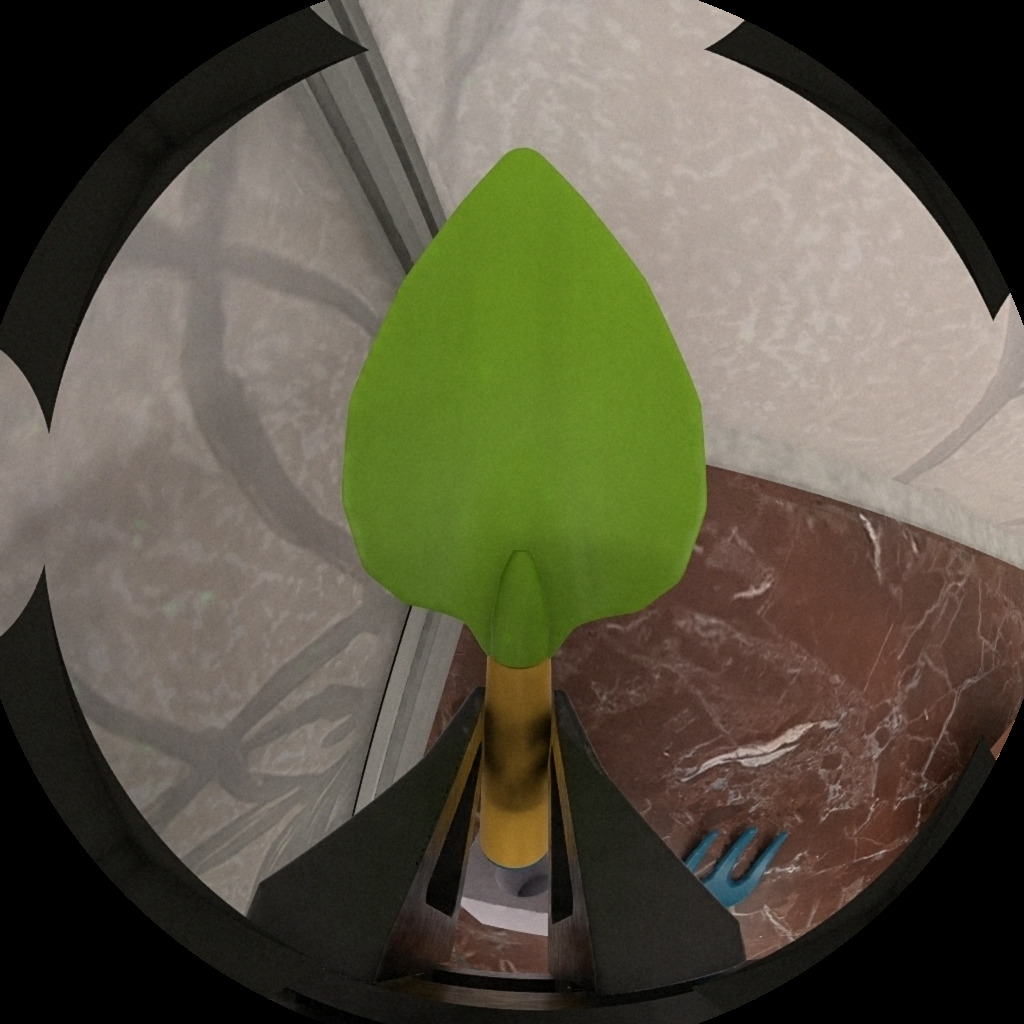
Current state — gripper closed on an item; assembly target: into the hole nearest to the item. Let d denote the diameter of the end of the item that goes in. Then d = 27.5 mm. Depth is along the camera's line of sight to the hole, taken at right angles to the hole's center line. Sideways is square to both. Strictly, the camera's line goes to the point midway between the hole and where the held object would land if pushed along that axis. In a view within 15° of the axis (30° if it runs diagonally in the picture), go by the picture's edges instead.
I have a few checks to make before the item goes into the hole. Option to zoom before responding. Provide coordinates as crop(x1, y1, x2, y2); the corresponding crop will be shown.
crop(310, 650, 590, 930)
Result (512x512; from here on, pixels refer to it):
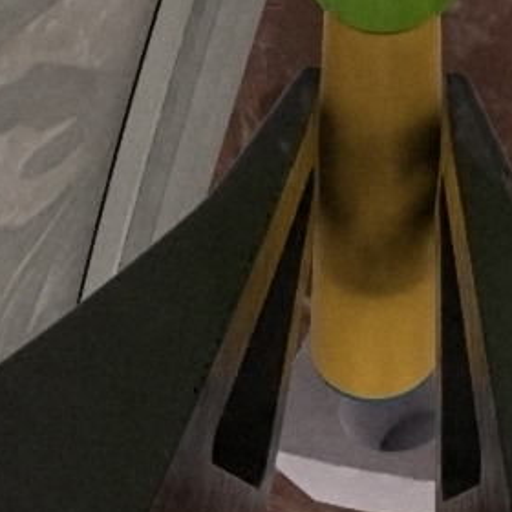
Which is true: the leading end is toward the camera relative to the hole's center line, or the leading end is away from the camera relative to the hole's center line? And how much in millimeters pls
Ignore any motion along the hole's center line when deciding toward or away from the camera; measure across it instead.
away, 3.1 mm
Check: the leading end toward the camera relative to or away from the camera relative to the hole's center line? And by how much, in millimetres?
away, 3.1 mm
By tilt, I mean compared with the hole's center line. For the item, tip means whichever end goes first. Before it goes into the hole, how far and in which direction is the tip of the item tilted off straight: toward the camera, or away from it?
10° away from the camera
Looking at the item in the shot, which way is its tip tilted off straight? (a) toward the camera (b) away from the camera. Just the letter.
b
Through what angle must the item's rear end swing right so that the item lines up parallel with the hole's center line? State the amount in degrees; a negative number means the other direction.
-11
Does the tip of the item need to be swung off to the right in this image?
Yes.
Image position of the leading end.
(374, 355)
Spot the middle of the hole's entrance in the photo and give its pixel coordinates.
(396, 402)
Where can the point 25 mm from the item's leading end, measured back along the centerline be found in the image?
(375, 307)
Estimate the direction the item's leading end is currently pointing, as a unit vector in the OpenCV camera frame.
[0.00, 0.97, 0.26]
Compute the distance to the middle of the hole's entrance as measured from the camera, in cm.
18.9 cm
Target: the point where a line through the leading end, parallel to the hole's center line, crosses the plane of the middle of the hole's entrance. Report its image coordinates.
(396, 391)
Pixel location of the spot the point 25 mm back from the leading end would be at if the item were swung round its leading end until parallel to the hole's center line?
(343, 301)
